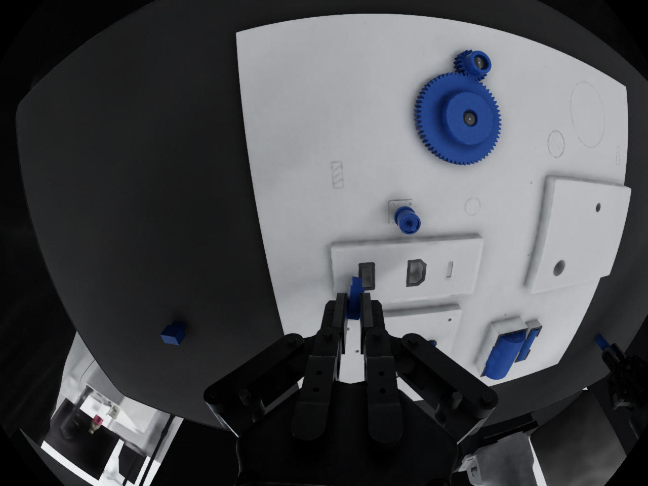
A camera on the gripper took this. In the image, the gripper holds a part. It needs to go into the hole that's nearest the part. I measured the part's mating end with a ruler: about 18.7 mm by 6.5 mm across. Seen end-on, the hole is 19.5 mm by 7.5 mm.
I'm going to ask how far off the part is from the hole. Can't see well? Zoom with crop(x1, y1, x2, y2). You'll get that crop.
crop(290, 240, 390, 340)
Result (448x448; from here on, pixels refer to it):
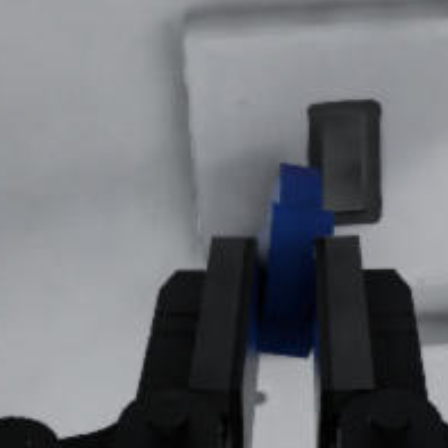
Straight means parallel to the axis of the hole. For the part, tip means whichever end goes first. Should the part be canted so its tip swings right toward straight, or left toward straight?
Left
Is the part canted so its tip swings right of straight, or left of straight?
Right
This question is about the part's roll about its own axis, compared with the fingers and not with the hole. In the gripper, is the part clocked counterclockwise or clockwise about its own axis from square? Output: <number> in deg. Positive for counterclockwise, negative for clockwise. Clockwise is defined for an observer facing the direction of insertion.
-13
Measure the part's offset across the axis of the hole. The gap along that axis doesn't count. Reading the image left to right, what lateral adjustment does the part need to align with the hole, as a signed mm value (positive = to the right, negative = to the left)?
+10 mm
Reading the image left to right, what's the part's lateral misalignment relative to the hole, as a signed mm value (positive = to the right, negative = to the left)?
-10 mm
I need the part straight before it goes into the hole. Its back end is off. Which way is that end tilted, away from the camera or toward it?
Away from the camera.
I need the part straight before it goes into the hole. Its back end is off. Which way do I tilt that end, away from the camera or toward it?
Toward the camera.
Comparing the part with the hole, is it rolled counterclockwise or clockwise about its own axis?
clockwise
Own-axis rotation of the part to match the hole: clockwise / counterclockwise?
counterclockwise
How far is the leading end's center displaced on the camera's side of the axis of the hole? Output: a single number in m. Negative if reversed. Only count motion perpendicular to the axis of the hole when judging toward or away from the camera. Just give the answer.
-0.003
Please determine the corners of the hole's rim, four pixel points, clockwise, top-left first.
(320, 114), (367, 112), (367, 213), (323, 215)
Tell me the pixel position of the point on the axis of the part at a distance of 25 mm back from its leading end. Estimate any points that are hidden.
(286, 329)
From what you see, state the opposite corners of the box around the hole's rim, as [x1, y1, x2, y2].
[320, 112, 367, 215]
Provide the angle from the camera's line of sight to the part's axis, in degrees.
48°
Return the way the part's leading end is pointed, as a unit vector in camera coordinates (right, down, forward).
[0.09, -0.63, 0.77]
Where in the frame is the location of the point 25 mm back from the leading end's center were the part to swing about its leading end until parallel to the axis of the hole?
(294, 299)
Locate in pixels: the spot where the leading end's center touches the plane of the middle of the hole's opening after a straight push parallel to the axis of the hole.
(287, 187)
